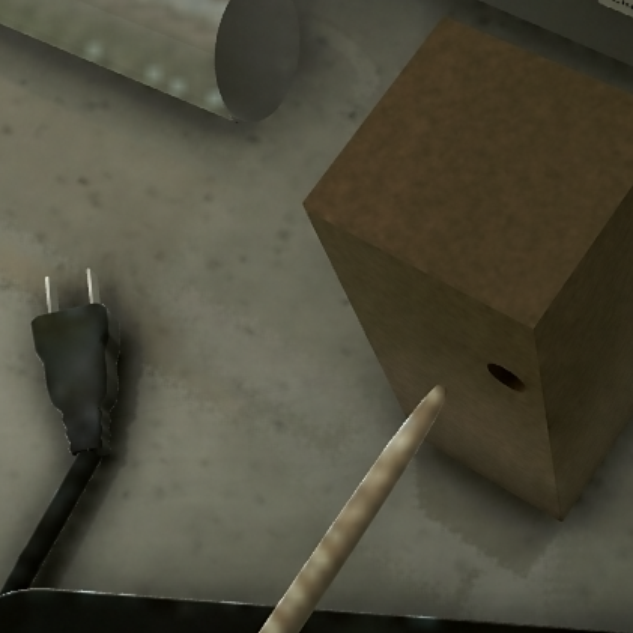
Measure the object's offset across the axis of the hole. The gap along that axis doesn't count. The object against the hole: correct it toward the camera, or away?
away
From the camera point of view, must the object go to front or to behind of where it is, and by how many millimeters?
To behind, 2 mm
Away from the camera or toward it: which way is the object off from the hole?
toward
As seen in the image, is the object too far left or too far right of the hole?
Too far left
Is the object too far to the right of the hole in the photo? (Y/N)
N
